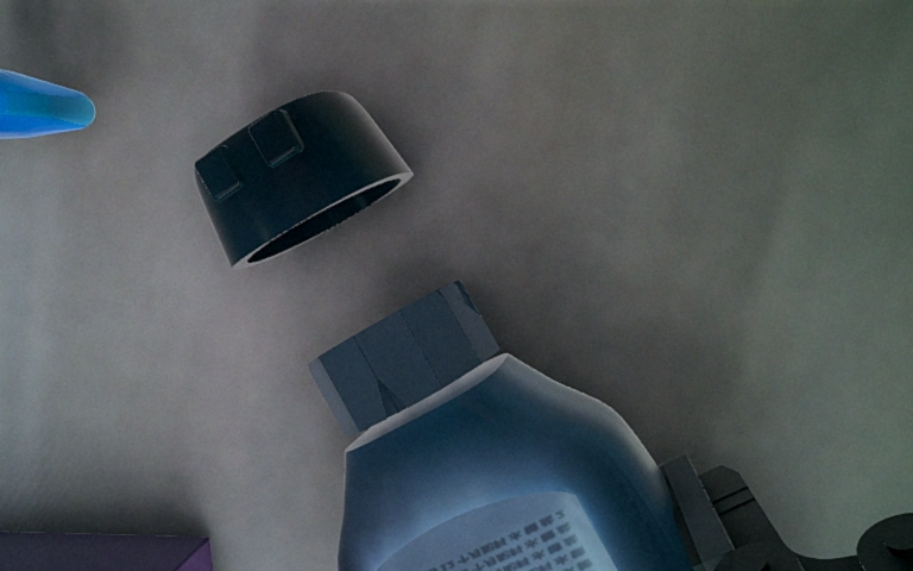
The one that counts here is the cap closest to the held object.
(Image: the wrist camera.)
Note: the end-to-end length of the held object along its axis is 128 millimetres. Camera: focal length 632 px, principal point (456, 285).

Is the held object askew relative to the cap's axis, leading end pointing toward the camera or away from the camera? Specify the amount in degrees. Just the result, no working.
7° away
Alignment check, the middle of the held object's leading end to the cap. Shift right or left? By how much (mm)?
0.5 mm left
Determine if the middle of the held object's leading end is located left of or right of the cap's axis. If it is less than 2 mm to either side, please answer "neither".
neither
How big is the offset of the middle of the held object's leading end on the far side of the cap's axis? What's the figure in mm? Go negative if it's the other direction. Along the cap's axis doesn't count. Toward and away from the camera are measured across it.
-1.9
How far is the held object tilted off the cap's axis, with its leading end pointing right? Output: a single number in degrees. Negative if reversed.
1
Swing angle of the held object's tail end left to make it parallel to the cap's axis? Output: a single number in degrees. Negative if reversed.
-1
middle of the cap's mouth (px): (325, 221)
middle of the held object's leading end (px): (385, 320)
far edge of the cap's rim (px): (330, 228)
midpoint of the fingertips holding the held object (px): (543, 567)
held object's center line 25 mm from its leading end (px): (445, 429)
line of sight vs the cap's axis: 84°
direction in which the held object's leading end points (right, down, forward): [-0.49, -0.87, 0.04]
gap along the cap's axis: 23.2 mm
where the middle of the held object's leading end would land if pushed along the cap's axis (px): (327, 219)
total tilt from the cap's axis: 7°
